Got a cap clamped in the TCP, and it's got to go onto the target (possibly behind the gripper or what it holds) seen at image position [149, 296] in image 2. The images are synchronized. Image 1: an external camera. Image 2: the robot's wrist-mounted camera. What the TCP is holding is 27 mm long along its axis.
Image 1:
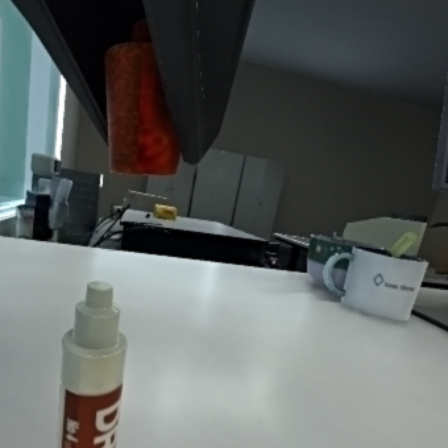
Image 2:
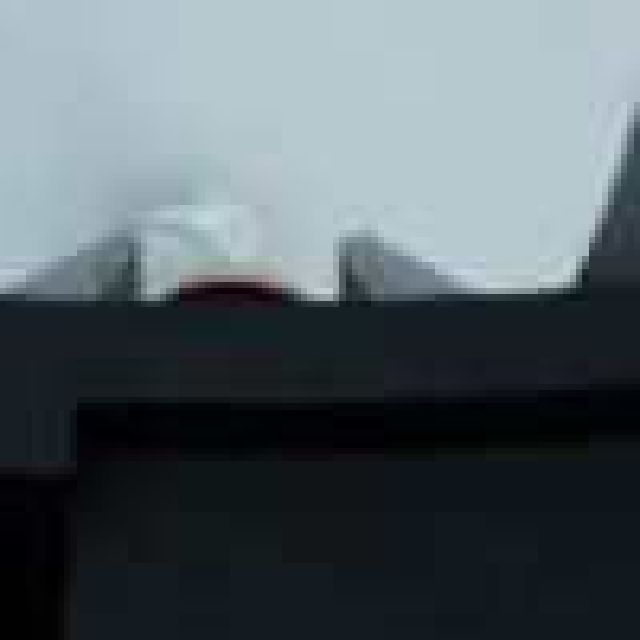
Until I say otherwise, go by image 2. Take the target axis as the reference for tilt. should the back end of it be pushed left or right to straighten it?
right

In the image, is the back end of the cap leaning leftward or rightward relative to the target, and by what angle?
Leftward, 3°

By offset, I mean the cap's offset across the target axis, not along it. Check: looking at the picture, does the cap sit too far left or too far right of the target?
Too far right

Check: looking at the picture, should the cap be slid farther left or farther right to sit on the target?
Farther left

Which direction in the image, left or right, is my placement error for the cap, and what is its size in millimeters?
Right, 10.0 mm

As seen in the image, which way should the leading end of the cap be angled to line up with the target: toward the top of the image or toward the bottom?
bottom

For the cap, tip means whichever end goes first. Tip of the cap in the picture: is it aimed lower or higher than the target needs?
higher

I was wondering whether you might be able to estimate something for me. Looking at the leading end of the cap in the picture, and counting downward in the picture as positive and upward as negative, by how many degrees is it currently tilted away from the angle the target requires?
-8°

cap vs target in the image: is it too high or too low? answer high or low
low

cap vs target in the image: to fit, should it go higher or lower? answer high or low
high
